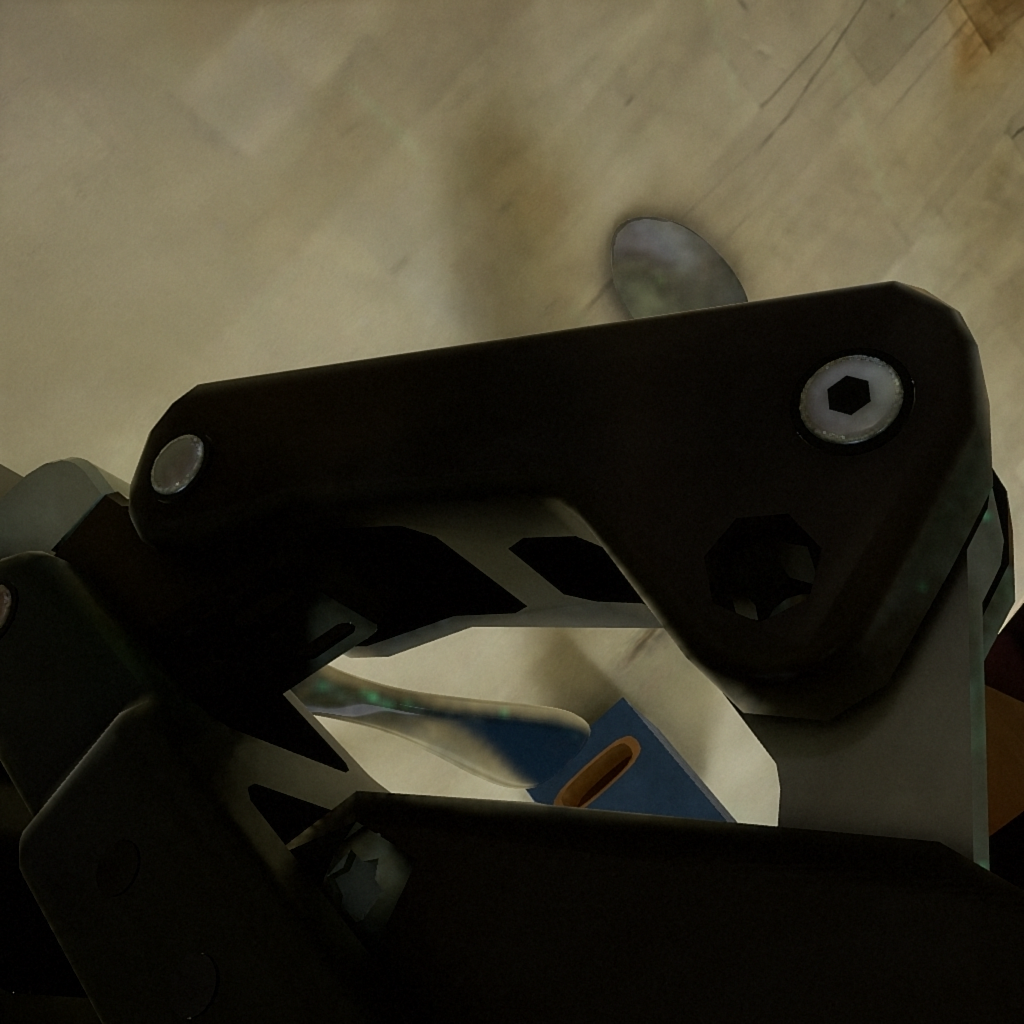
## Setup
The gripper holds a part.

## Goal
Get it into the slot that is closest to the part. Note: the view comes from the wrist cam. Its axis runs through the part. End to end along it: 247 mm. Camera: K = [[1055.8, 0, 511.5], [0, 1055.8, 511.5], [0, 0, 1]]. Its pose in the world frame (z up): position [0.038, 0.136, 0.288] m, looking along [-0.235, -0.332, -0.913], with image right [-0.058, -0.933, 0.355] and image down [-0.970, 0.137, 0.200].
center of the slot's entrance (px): (596, 776)
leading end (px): (566, 756)
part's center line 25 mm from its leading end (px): (524, 746)
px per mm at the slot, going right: 3.3
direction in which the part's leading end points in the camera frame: [0.42, 0.29, 0.86]
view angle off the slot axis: 23°
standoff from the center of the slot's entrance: 43 mm
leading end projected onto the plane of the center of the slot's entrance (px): (620, 791)
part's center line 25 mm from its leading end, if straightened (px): (527, 730)
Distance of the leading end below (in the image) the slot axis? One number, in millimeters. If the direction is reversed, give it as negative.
5
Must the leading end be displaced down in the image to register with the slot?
no
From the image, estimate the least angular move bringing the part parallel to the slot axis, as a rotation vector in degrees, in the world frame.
[0, 6, -6]
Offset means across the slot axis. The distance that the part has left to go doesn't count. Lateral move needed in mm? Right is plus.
-7 mm
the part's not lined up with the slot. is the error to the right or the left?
to the right
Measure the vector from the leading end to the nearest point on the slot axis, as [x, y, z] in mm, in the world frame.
[2.3, 3.8, -7.2]
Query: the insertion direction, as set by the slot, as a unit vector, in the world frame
[-0.63, -0.58, -0.52]
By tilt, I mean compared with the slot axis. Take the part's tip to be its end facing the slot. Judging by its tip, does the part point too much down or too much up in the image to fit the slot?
up
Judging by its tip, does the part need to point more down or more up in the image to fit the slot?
down
